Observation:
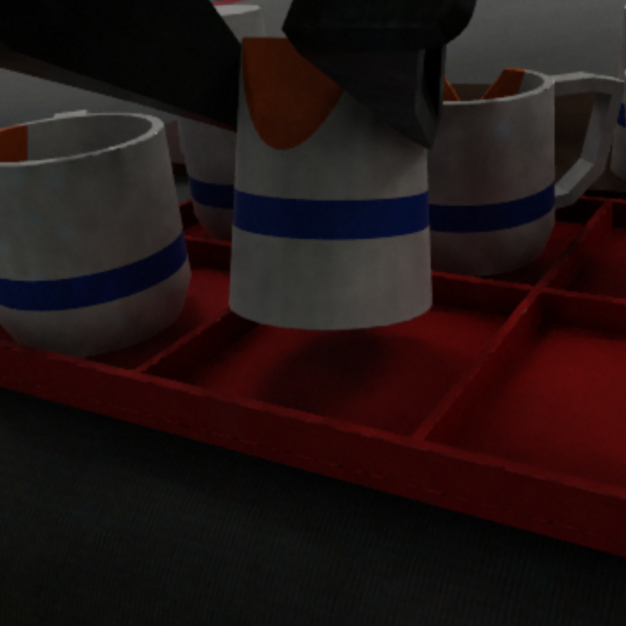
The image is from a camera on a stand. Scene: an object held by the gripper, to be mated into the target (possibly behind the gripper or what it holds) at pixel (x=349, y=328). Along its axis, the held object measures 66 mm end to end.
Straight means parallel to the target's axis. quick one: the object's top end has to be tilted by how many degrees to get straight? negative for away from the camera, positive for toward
+11°
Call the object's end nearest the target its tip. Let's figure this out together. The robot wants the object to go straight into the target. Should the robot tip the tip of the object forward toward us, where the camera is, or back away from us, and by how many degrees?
Back away from us, 11 degrees.
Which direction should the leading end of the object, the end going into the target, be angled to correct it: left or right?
right
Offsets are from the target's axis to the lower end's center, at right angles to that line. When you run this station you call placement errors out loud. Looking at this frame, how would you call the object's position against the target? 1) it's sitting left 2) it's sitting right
1
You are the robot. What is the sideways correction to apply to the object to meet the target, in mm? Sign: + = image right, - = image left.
+3.7 mm
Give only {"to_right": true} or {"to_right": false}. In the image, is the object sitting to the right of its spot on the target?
{"to_right": false}
